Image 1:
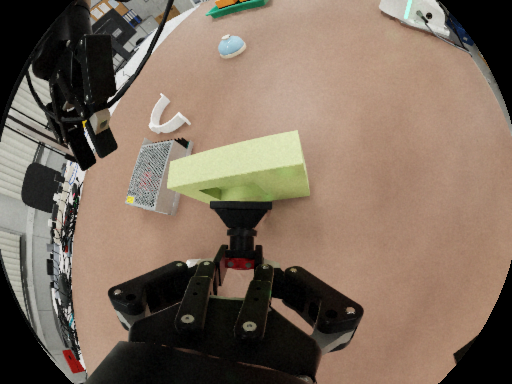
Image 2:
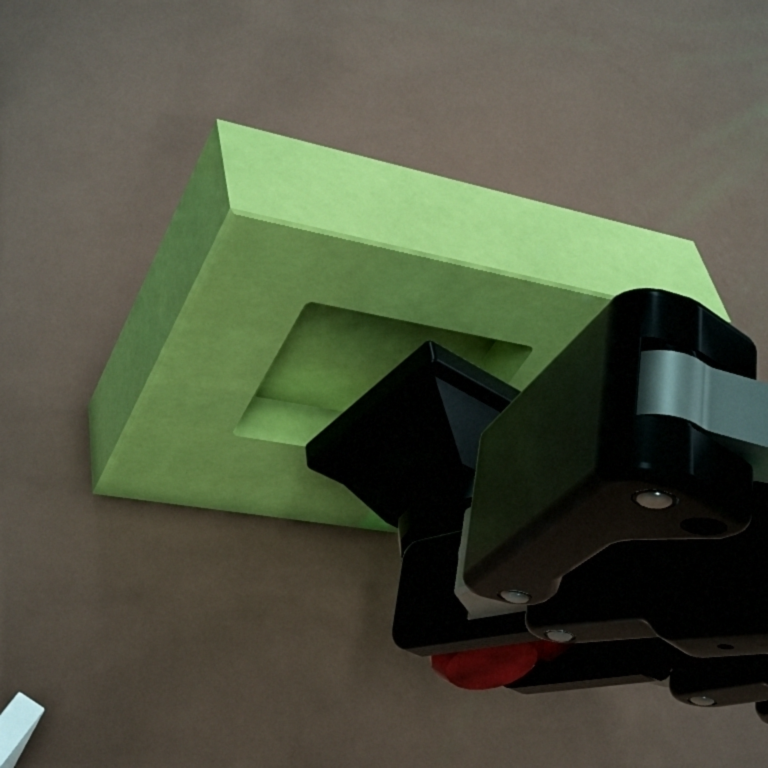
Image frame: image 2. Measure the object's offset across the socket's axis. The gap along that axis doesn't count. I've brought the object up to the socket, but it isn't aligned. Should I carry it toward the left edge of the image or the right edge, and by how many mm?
The left edge, 12.2 mm
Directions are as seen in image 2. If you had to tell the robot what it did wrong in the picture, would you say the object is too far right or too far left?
I'd say it's too far right.
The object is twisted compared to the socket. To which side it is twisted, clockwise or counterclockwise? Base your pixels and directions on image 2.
Clockwise
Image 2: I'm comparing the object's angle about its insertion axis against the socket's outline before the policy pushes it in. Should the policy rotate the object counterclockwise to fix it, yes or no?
Yes.
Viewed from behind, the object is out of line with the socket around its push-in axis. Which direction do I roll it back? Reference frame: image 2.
Counterclockwise
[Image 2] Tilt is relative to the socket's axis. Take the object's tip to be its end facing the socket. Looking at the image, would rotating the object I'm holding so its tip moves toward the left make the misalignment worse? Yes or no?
No
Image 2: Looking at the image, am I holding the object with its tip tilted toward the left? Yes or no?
No
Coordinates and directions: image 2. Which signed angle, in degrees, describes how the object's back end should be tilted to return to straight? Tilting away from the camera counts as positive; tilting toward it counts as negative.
+3°
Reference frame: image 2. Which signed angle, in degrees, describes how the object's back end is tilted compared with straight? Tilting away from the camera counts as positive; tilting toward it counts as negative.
-3°
